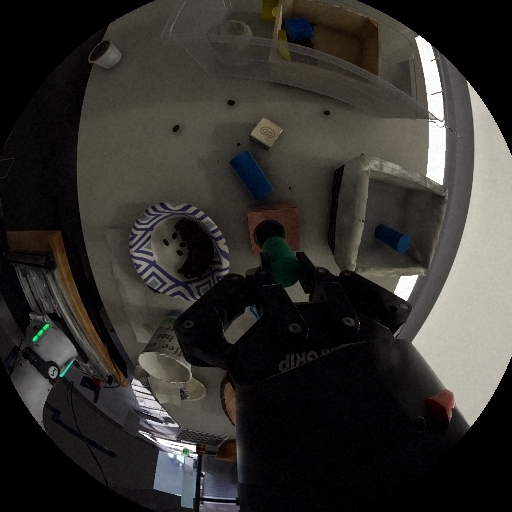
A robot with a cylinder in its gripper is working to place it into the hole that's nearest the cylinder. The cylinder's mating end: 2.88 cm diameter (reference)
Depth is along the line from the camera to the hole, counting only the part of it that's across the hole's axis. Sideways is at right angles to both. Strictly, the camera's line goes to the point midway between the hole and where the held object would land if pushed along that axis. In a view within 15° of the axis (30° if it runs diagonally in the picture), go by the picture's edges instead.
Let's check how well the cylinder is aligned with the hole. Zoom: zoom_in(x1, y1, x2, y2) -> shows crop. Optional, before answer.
zoom_in(220, 210, 320, 310)
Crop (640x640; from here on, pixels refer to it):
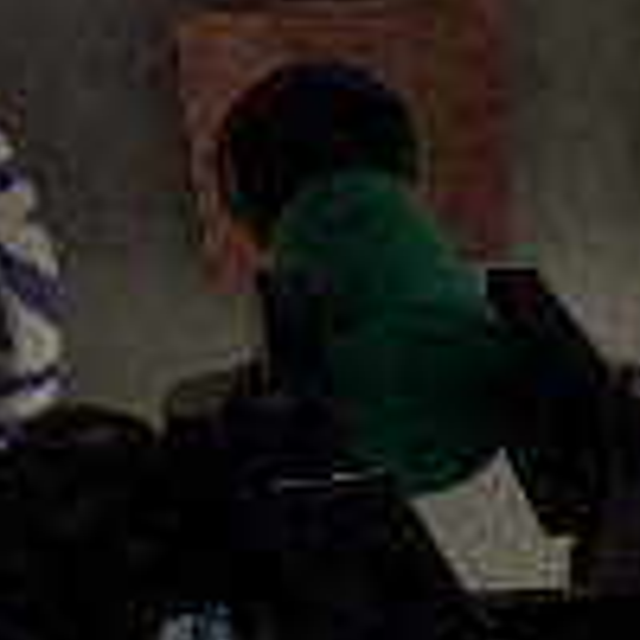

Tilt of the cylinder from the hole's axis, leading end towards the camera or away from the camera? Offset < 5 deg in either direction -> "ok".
ok

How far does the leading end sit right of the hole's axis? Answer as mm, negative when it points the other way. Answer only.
0.5

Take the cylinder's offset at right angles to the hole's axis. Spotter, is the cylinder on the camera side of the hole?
No

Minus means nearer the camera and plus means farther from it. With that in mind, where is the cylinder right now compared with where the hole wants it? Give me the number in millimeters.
+5.5 mm
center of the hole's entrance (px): (316, 161)
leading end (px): (352, 246)
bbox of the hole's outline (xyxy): [229, 77, 401, 242]
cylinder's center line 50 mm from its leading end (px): (404, 372)
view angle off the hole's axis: 19 deg
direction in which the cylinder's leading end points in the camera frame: [-0.05, -0.38, 0.92]
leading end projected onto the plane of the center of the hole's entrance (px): (328, 185)
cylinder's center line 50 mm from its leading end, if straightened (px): (404, 382)
